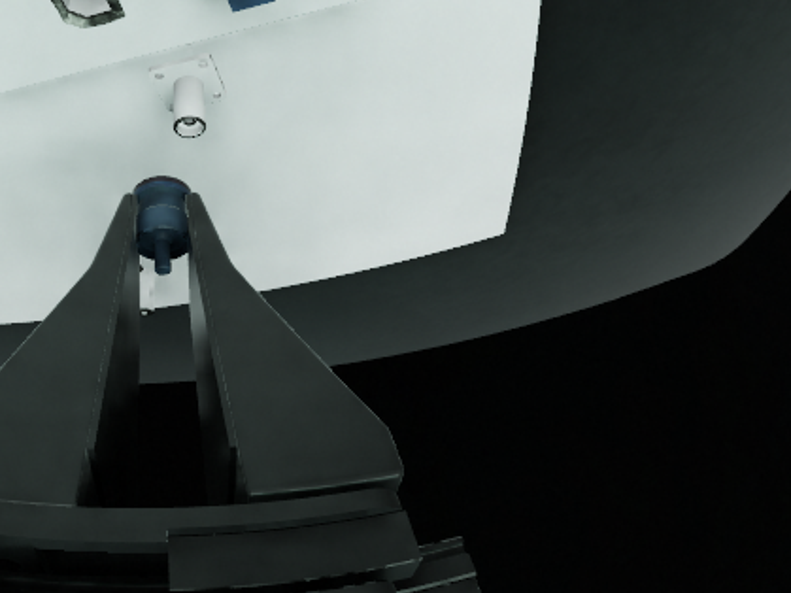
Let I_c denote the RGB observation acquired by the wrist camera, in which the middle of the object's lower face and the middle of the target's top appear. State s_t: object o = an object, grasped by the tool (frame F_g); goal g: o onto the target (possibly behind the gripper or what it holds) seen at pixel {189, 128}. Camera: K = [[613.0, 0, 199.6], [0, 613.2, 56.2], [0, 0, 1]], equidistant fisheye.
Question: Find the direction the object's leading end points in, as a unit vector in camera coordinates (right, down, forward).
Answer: [-0.05, -0.59, 0.81]

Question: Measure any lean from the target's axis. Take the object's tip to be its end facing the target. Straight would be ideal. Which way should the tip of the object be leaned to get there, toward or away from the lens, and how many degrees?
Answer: Toward the lens, 7°

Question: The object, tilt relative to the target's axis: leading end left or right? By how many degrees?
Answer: 1° left

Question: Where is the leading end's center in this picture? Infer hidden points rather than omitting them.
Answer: (162, 194)

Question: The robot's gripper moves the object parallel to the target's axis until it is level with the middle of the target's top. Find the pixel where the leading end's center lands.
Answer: (162, 130)

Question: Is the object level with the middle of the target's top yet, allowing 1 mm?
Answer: No

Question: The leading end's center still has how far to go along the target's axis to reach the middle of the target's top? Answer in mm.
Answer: 19.7 mm
